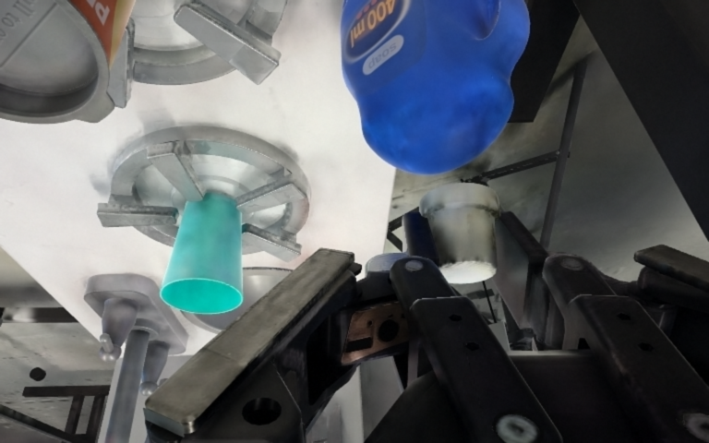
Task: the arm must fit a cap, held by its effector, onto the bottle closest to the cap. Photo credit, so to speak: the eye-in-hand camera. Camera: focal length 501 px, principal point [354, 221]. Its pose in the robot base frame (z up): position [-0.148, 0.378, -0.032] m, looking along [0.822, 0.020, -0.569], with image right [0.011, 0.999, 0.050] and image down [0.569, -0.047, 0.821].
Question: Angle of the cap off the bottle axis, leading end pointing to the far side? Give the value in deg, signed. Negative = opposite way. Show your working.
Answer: Leading end at [458, 202]
20 mm back along its center line: [463, 258]
If it were straight, that would be at [469, 254]
The difference has a component of 3.6 px to the far side
At about 1.6 px/mm, that's 3.6 / 1.6 = 2.2 mm
Its back end leans asin(2.2 / 20) = 6° that way, so its leading end points to the near side
=> -6
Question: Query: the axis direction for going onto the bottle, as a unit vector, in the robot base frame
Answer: [0.00, 0.00, -1.00]
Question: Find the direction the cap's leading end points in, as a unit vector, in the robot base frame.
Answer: [-0.13, 0.06, -0.99]
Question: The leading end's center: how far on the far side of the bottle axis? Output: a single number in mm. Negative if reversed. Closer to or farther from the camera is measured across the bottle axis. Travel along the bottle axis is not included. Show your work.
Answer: Leading end at [458, 202], bottle at [449, 156]
Gap along the axis ≈ 15.9 mm
Pushed straight on, it lands at [450, 165]
Its miss has a component of 9.2 px to the far side
Scale that way ≈ 1.89 px/mm
Offset = 9.2 / 1.89 = 4.9 mm
=> 4.9
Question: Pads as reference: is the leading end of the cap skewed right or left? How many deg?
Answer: right, 1°
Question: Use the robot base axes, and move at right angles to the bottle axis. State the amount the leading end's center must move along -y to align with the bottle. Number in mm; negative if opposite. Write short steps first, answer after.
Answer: Move right ≈ 0.5 mm, along [-0.27, 0.96, 0.00]
Move to the far side ≈ -4.9 mm, along [0.96, 0.27, 0.00]
y: 0.5 × 0.96 + -4.9 × 0.27 = -0.8 mm
=> 0.8
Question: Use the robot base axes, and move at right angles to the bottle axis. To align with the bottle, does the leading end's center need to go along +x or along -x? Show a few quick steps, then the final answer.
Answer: Move right ≈ 0.5 mm, along [-0.27, 0.96, 0.00]
Move to the far side ≈ -4.9 mm, along [0.96, 0.27, 0.00]
x: 0.5 × -0.27 + -4.9 × 0.96 = -4.8 mm
=> -x
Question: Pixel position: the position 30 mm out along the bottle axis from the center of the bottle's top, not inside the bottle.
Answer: [465, 230]
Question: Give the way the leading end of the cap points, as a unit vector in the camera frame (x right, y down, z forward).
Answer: [0.01, -0.89, 0.45]
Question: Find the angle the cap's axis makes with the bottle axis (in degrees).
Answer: 8°
